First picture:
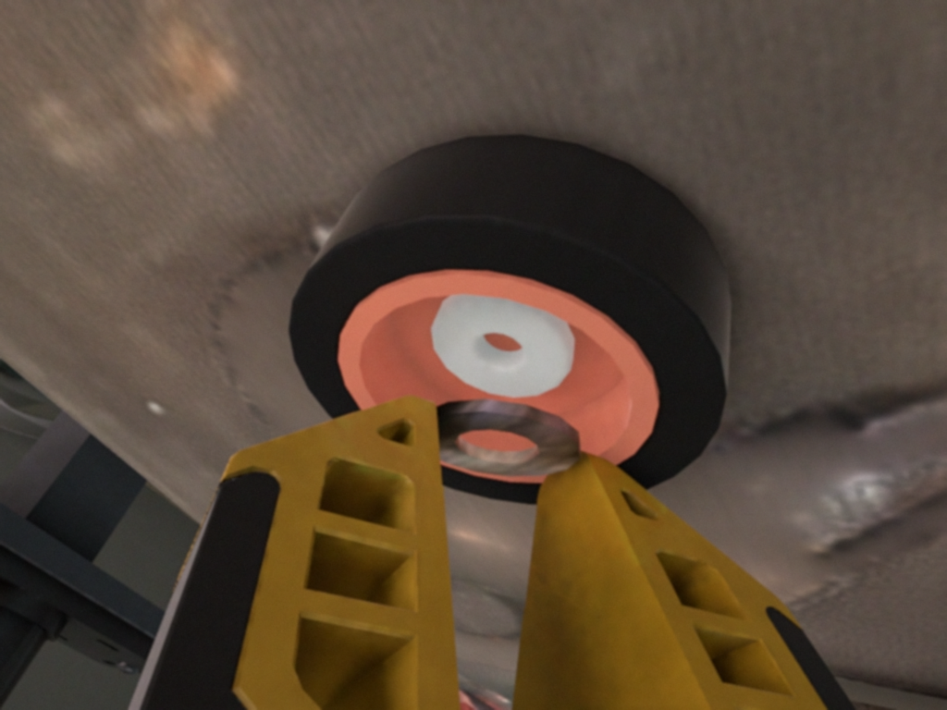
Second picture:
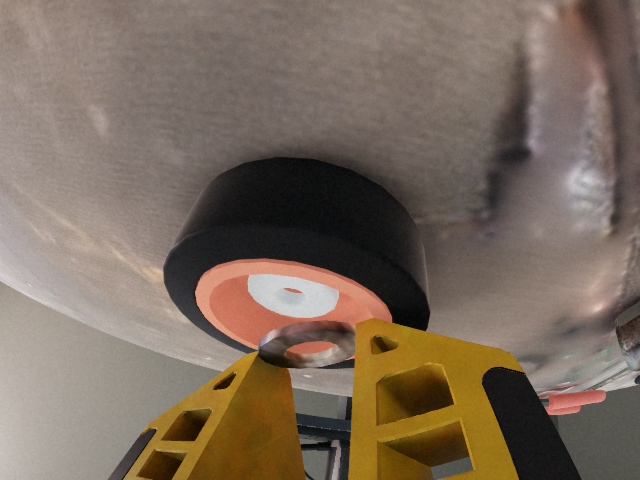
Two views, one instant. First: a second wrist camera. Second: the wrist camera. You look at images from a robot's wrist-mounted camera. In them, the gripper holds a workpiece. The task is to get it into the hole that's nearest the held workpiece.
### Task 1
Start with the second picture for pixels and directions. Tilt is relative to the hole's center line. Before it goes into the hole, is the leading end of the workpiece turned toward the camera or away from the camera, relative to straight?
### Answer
away
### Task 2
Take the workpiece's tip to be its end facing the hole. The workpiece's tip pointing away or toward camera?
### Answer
away
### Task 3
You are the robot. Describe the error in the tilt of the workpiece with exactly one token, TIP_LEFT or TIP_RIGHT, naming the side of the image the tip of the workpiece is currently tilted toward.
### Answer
TIP_LEFT
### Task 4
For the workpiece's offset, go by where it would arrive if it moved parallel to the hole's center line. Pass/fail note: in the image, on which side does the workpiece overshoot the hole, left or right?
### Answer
Right
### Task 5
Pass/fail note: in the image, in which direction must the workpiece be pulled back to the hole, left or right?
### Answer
Left
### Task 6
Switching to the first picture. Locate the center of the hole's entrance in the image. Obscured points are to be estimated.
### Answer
(488, 393)
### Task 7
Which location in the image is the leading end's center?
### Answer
(498, 435)
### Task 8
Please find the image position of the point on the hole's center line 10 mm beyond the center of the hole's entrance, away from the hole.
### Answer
(471, 444)
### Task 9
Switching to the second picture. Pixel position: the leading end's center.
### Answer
(310, 344)
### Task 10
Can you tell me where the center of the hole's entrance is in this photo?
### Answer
(290, 326)
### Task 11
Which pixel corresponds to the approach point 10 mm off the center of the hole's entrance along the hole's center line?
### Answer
(283, 363)
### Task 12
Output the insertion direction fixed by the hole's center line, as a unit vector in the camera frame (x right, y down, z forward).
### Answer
[0.12, -0.75, 0.65]
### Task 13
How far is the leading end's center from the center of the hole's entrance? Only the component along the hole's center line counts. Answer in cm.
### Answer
0.41 cm
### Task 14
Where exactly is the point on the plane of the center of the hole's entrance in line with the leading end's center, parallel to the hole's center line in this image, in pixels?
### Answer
(312, 329)
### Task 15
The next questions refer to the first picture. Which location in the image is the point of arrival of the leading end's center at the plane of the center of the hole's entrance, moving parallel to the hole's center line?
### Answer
(504, 415)
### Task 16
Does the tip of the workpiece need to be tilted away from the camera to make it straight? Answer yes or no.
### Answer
yes
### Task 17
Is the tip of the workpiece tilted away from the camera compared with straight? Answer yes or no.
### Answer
no
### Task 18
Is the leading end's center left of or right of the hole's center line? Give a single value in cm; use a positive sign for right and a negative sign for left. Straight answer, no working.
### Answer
+0.36
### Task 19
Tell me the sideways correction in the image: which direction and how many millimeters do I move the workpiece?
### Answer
Left, 3.6 mm
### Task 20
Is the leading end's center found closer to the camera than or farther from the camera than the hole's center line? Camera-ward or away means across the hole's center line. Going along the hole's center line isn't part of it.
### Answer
farther
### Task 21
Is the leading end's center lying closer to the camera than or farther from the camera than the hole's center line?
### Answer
farther
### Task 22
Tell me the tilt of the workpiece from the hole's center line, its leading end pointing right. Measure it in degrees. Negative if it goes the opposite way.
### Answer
-9
